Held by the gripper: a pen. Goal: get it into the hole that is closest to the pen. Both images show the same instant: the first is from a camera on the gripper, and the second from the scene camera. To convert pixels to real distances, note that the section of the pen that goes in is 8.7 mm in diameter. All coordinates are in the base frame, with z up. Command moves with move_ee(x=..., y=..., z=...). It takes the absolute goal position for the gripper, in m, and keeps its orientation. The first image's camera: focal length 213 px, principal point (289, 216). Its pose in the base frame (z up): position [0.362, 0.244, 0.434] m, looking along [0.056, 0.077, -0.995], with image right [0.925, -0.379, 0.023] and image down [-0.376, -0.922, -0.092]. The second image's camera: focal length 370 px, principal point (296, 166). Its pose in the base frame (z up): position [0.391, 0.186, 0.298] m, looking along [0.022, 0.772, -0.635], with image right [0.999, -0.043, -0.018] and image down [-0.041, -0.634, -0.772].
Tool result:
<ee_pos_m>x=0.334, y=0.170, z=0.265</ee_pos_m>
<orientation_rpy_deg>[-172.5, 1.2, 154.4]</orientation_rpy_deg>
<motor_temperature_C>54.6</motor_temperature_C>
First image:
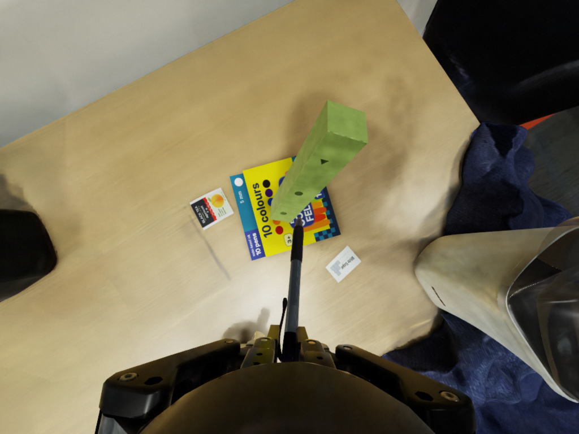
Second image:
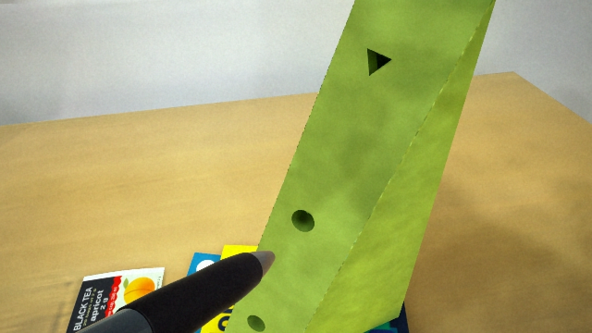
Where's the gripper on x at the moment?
0.334 m
